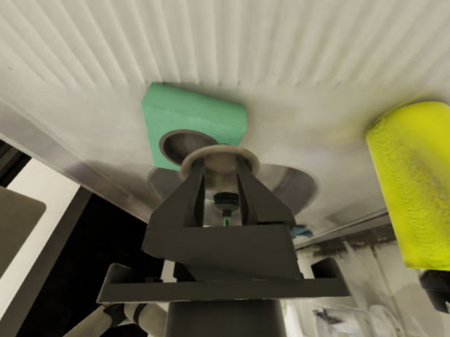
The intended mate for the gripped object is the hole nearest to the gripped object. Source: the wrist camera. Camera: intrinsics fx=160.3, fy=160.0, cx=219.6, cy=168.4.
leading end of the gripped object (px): (219, 157)
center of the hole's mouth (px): (192, 153)
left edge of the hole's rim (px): (163, 148)
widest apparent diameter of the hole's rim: 58 px
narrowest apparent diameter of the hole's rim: 34 px
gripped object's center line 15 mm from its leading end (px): (220, 170)
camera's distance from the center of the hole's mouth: 15.9 cm
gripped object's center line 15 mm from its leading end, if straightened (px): (218, 171)
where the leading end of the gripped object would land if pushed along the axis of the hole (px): (220, 154)
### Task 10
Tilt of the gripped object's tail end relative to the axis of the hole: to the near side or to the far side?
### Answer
near side
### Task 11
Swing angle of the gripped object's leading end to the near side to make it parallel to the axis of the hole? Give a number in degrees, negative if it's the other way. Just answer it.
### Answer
5
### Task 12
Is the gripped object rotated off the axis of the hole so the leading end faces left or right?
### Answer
left
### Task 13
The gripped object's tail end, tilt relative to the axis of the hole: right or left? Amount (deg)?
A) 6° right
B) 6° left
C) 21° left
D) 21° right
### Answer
A
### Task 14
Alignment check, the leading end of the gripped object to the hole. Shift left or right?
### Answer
left
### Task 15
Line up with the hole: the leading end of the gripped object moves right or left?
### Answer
left
